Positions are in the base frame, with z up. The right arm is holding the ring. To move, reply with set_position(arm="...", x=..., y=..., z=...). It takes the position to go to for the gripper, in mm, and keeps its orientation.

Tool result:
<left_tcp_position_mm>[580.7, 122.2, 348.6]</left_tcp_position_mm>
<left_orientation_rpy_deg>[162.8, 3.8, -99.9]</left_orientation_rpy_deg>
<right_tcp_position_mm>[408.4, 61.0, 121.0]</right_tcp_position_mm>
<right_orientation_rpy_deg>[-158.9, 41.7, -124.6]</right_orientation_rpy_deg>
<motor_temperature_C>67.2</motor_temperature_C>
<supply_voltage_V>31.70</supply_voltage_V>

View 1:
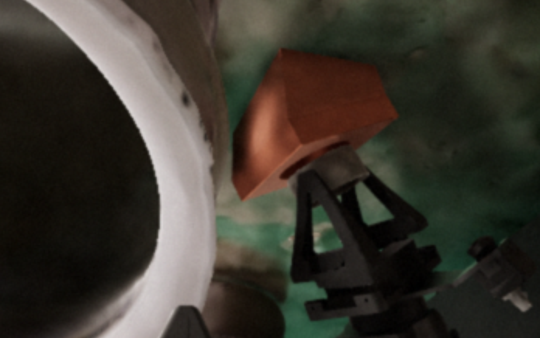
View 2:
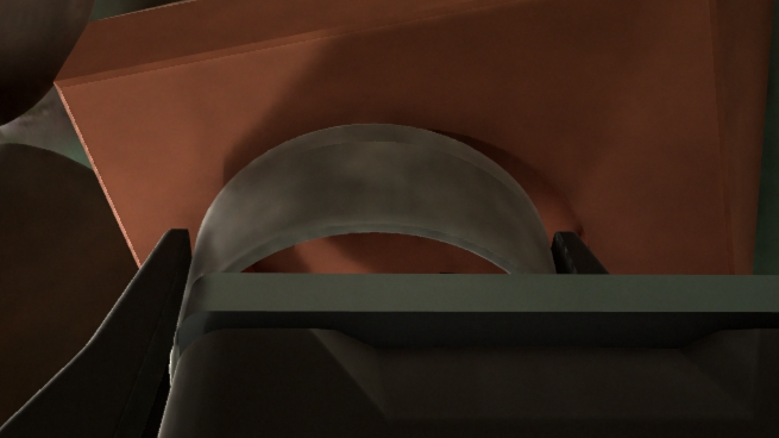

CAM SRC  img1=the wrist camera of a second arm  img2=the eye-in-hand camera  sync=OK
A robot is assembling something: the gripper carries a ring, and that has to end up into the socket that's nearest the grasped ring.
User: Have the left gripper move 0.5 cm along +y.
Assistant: set_position(arm="left", x=580.7, y=127.2, z=348.6)
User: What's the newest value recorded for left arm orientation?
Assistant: [162.8, 3.8, -99.9]
